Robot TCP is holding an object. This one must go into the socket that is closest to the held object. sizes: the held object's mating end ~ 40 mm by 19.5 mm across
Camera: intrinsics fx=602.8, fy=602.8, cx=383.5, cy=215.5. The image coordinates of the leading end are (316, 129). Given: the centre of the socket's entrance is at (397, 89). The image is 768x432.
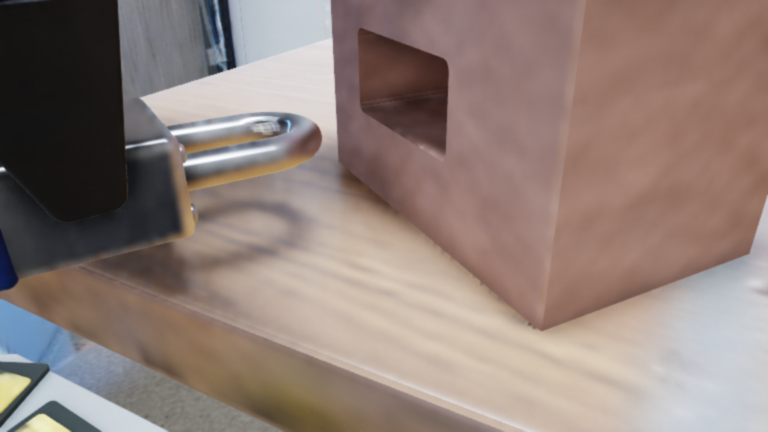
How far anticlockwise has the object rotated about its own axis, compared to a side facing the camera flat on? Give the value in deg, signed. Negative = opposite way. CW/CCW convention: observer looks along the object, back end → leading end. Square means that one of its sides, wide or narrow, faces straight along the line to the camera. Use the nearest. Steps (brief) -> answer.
Across its leading end, its midline runs from (315, 117) to (317, 141)
Square to the camera, that would run from (314, 117) to (319, 142)
So it's rolled about 17° clockwise
Answer: -17
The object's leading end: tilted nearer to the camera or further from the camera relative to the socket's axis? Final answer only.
Further
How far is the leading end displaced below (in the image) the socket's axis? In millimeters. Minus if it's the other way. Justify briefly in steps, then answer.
Leading end at (316, 129), socket at (397, 89)
Gap along the axis ≈ 18.1 mm
Pushed straight in, it lands at (387, 117)
Its miss has a component of 26.3 px toward the bottom of the picture
Scale that way ≈ 4.37 px/mm
Offset = 26.3 / 4.37 = 6.0 mm
Answer: +6.0
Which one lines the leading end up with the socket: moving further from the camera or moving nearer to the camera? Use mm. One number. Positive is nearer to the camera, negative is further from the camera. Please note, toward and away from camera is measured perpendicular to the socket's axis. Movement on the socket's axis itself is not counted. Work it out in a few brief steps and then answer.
Leading end at (316, 129), socket at (397, 89)
Gap along the axis ≈ 18.1 mm
Pushed straight in, it lands at (387, 117)
Its miss has a component of 14.5 px further from the camera
Scale that way ≈ 1.91 px/mm
Offset = 14.5 / 1.91 = 7.6 mm
Answer: +7.6
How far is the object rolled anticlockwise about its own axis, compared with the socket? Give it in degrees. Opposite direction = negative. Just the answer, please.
+4
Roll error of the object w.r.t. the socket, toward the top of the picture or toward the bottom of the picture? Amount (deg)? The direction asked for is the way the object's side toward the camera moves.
Up, 4°
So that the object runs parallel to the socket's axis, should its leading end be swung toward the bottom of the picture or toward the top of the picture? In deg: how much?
Down, 1°
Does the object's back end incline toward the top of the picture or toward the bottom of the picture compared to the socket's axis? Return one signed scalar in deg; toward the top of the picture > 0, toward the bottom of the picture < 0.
-1
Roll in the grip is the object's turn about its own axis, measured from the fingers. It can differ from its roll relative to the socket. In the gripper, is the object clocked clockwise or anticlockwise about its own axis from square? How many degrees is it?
Clockwise, 4°
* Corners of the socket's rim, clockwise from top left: (357, 26), (449, 60), (445, 163), (360, 110)
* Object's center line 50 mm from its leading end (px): (76, 175)
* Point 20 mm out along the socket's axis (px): (314, 101)
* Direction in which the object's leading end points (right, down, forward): [0.87, -0.24, 0.43]
